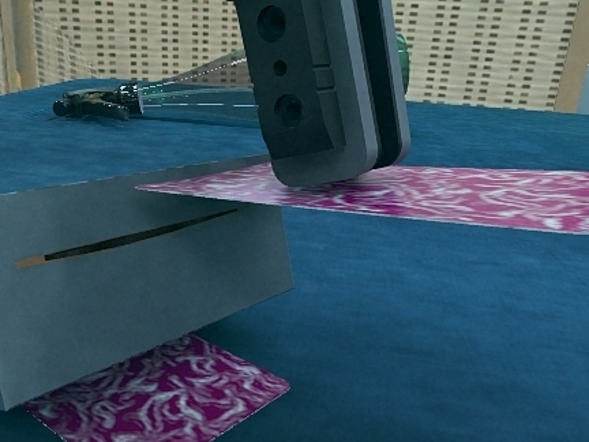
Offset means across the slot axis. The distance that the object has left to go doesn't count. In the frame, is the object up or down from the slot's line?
It's up from the line in the frame.

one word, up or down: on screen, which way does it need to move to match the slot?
down

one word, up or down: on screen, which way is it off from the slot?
up

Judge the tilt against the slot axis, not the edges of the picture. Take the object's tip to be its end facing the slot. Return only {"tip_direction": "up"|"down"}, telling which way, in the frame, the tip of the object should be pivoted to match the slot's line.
{"tip_direction": "down"}

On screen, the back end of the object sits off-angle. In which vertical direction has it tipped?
Down

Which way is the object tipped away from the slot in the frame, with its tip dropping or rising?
rising

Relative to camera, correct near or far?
Near

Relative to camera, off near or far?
Far

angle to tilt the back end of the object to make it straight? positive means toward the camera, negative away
+5°

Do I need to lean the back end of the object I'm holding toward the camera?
Yes.
